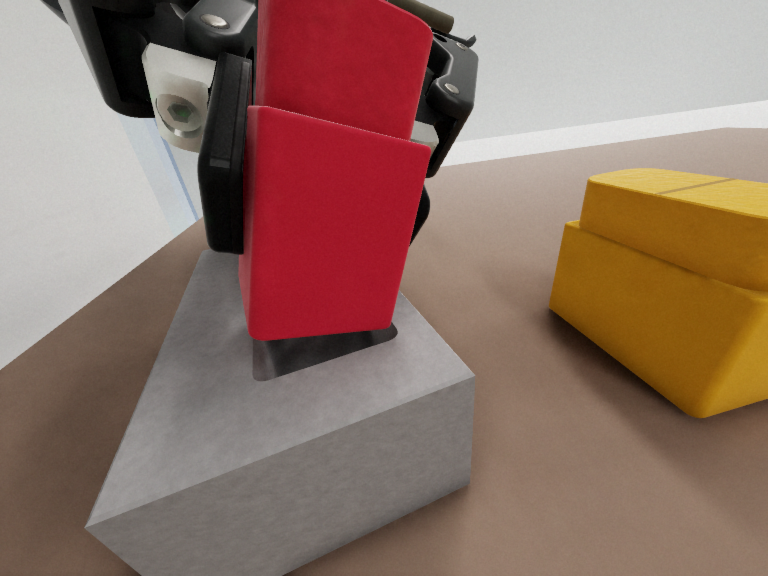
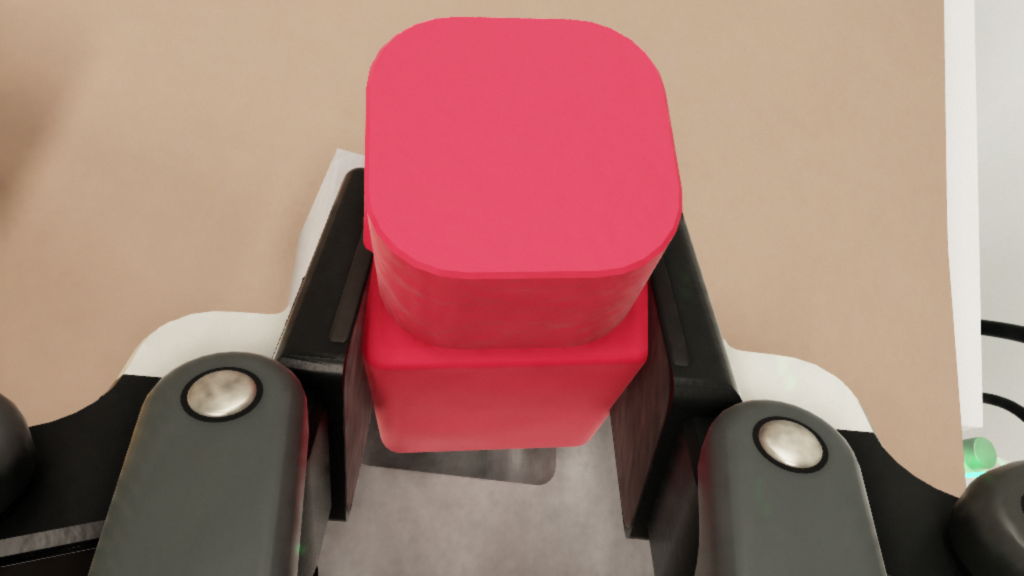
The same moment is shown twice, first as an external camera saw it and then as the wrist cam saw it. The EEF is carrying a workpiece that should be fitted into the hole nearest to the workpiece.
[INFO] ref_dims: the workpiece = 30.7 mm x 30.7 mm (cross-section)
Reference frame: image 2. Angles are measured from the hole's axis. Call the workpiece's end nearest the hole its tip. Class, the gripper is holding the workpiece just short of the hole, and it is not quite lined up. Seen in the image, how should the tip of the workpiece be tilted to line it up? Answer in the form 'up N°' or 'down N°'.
up 2.8°
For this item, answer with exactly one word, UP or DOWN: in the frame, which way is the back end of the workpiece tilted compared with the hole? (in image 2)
UP
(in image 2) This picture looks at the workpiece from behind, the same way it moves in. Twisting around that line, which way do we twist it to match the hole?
Clockwise.
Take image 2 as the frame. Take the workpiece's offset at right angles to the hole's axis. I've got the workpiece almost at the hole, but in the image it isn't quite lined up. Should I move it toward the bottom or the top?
bottom
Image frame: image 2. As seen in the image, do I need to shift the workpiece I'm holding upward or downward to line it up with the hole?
downward
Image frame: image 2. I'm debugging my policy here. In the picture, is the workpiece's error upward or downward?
Upward
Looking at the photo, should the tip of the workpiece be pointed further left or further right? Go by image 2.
It should be pointed further left.
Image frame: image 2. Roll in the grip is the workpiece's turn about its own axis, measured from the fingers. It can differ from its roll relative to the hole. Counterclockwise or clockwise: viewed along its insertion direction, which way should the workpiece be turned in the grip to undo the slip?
It should be turned clockwise in the grip.
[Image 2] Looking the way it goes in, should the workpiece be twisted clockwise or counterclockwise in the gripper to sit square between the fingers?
It should be twisted clockwise in the gripper.
